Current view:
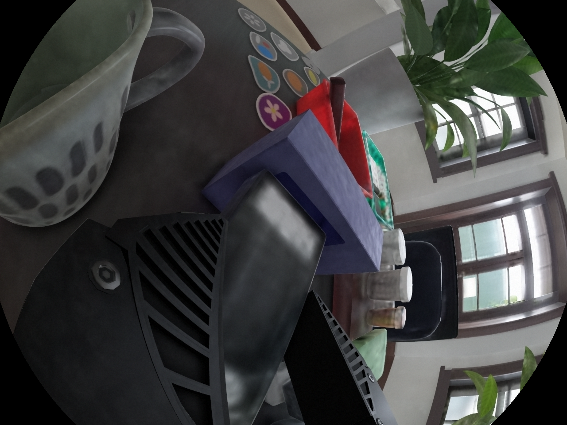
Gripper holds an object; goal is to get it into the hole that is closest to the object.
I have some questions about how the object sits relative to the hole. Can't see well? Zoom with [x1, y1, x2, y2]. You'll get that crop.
[160, 110, 450, 400]
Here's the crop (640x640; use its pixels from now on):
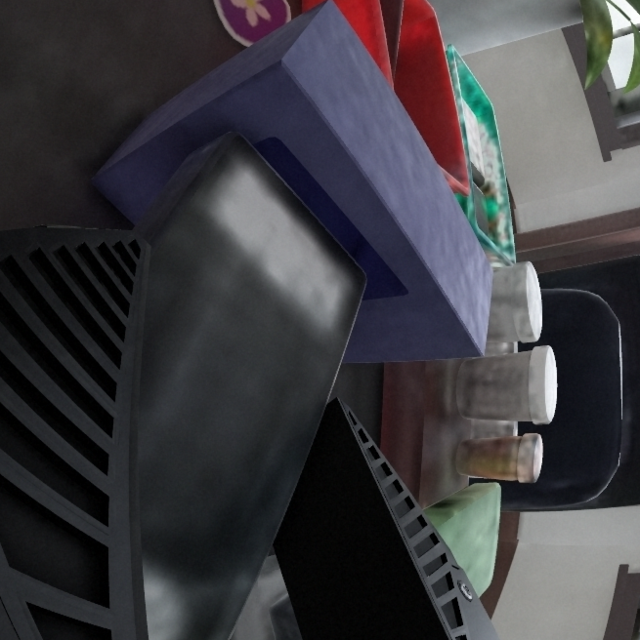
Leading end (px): (285, 214)
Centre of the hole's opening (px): (318, 232)
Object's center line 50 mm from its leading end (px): (195, 395)
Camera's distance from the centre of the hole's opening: 11.6 cm
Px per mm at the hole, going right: 3.9
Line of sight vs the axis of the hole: 52 degrees
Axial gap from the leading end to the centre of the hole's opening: 1.8 mm
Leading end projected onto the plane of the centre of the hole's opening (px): (288, 209)
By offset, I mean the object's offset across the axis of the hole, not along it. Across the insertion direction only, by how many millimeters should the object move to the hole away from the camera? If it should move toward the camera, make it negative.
+3.6 mm
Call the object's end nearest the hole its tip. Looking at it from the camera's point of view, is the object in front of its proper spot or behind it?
front
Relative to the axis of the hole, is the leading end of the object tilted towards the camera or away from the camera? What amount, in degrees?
Away, 1 degree
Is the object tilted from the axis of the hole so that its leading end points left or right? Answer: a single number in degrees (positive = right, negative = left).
0
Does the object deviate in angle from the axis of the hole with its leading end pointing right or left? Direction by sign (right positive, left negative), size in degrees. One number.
0
